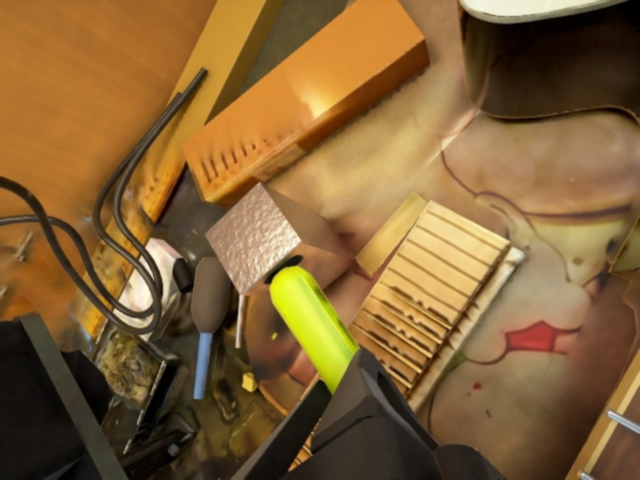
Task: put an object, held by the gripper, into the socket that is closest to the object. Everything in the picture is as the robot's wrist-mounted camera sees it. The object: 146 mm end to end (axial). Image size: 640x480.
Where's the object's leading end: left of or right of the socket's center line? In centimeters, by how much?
Left, 0.17 cm
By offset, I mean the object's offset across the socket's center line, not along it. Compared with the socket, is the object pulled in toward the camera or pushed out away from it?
Pulled in
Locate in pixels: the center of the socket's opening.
[283, 270]
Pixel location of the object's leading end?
[282, 273]
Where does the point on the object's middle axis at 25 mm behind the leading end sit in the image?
[308, 313]
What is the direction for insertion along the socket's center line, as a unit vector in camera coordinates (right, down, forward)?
[-0.55, -0.76, 0.35]
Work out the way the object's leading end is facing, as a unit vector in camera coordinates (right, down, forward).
[-0.55, -0.74, 0.38]
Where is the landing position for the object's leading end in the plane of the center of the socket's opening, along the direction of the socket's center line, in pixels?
[279, 269]
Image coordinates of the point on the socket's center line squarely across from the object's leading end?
[286, 273]
